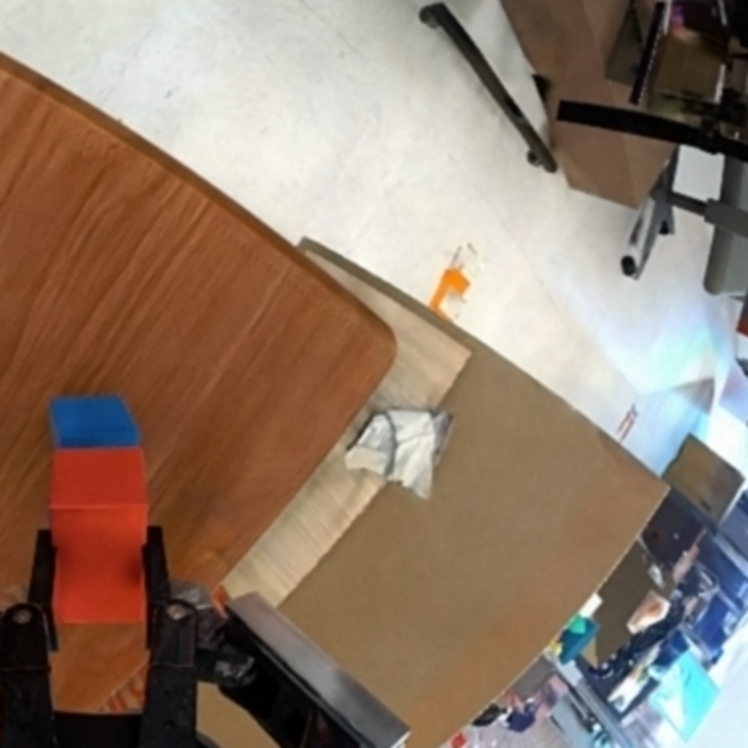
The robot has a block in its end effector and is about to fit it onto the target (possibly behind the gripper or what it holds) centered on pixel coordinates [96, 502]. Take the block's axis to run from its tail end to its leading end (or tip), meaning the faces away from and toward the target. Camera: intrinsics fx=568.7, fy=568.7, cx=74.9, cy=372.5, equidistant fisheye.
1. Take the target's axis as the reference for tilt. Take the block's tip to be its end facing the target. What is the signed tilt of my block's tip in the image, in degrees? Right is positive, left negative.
13°

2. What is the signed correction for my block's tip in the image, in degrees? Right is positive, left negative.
-13°

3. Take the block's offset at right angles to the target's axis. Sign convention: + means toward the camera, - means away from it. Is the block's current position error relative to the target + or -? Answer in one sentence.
The error is +.

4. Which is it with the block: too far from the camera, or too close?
Too close to the camera, 2 mm.

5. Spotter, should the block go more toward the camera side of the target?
No

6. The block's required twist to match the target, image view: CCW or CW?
CW
